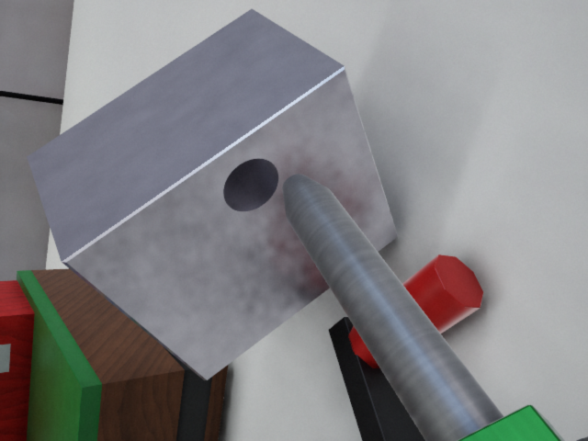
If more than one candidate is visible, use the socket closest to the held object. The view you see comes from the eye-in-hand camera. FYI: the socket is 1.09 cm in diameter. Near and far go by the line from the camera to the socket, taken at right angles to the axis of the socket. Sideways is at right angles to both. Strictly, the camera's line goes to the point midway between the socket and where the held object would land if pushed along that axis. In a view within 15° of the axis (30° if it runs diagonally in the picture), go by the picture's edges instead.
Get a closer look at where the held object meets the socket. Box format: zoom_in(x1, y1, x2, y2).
zoom_in(110, 10, 390, 290)
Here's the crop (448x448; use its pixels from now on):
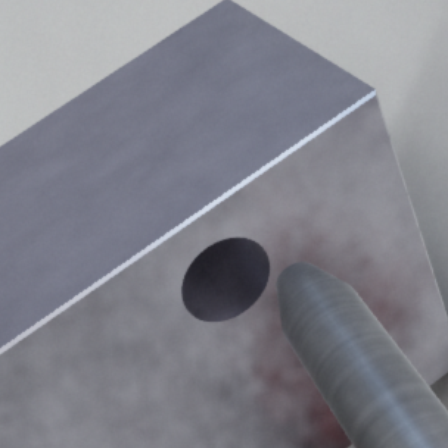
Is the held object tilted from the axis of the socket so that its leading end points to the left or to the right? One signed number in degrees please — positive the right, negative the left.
+7.0
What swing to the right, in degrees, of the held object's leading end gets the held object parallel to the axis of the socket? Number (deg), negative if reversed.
-7.0
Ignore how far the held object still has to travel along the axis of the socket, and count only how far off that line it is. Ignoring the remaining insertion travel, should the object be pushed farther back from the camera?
Yes.
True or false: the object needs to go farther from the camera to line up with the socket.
True
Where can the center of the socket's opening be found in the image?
(226, 280)
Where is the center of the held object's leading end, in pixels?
(295, 279)
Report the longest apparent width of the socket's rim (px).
98
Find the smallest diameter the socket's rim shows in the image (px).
73
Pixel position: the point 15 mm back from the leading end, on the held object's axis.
(362, 375)
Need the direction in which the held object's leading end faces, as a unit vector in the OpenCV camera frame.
[-0.39, -0.61, 0.69]
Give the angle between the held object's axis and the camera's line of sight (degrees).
43.3
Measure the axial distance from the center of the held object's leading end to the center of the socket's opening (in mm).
10.3
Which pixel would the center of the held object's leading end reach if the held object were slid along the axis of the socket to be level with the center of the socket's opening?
(248, 231)
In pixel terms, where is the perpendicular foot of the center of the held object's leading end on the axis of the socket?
(271, 331)
